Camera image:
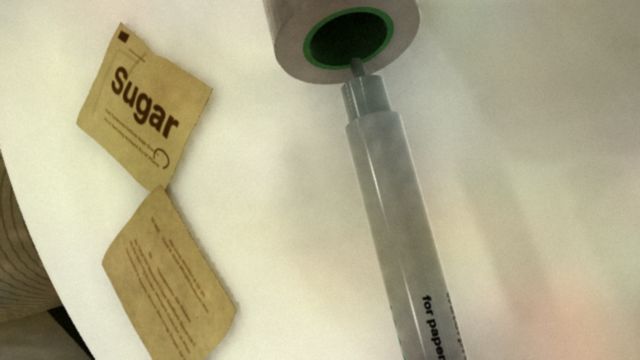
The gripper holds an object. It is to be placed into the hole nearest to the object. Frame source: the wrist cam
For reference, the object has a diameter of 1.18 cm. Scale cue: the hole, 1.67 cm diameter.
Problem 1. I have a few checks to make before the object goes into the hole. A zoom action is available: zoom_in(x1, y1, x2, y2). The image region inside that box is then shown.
zoom_in(200, 0, 510, 310)
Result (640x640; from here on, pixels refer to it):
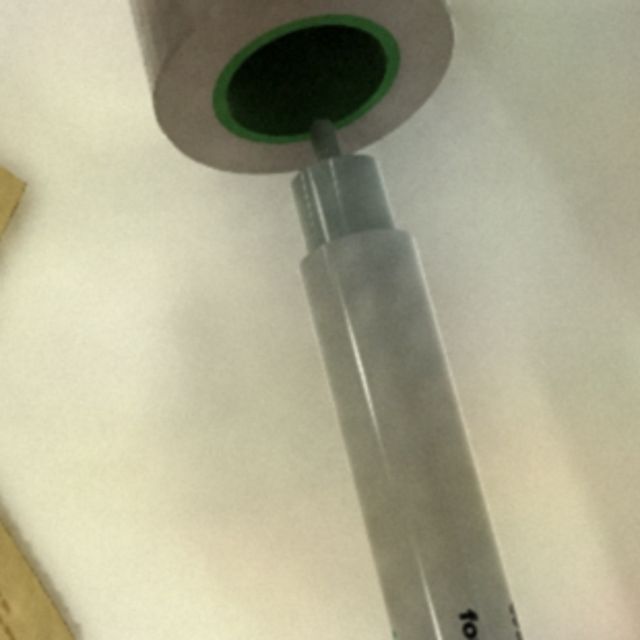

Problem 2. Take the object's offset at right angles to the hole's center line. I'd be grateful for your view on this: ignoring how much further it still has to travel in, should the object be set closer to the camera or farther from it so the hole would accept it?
closer

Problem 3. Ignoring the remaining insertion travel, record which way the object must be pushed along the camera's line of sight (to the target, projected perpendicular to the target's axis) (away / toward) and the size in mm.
Toward, 4 mm

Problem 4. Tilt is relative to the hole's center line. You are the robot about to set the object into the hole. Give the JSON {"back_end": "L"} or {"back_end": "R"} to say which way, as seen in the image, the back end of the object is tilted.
{"back_end": "L"}

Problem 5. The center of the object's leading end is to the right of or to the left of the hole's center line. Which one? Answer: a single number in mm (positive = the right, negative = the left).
0

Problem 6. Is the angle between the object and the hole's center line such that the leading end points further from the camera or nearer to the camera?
nearer

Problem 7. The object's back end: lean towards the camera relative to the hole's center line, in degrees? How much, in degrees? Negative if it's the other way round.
-6
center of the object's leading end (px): (319, 120)
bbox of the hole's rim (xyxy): [225, 24, 386, 136]
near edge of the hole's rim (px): (290, 32)
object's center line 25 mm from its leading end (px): (379, 346)
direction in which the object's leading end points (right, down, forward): [-0.21, -0.94, 0.28]
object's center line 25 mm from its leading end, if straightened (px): (386, 334)
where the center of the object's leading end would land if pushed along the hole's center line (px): (314, 104)
